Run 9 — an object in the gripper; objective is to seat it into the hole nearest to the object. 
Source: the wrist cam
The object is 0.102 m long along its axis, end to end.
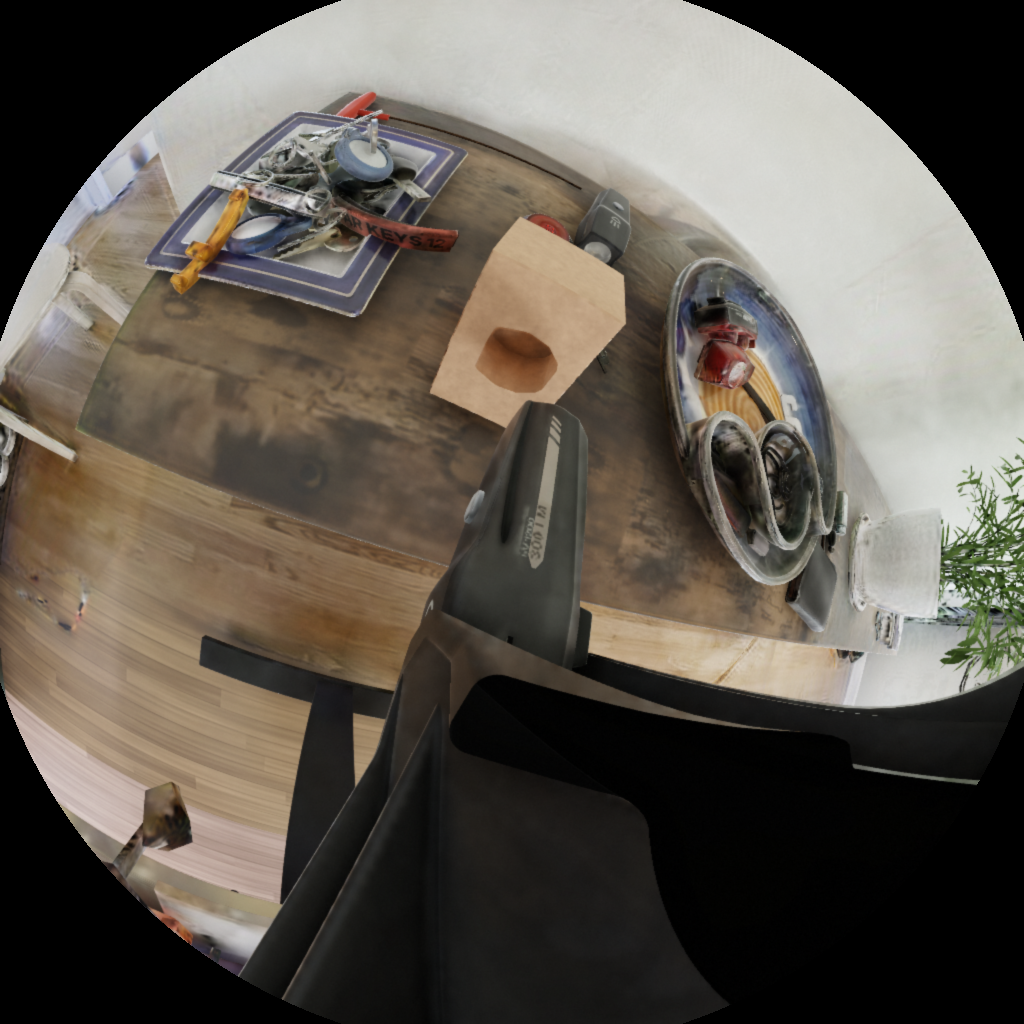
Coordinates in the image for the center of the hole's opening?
(514, 362)

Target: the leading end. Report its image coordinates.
(543, 431)

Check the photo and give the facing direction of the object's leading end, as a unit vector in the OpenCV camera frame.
[0.19, -0.80, 0.57]

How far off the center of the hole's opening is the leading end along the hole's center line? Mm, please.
29.7 mm

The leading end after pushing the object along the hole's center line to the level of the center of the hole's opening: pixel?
(555, 377)

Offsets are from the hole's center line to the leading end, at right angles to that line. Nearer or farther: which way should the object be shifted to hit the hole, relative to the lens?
Nearer

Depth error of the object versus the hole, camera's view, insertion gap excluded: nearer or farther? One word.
farther

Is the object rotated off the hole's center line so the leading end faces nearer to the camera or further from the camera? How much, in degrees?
Further, 6.4°

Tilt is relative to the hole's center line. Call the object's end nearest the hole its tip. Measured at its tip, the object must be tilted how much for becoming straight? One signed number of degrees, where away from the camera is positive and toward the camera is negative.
-6.4°
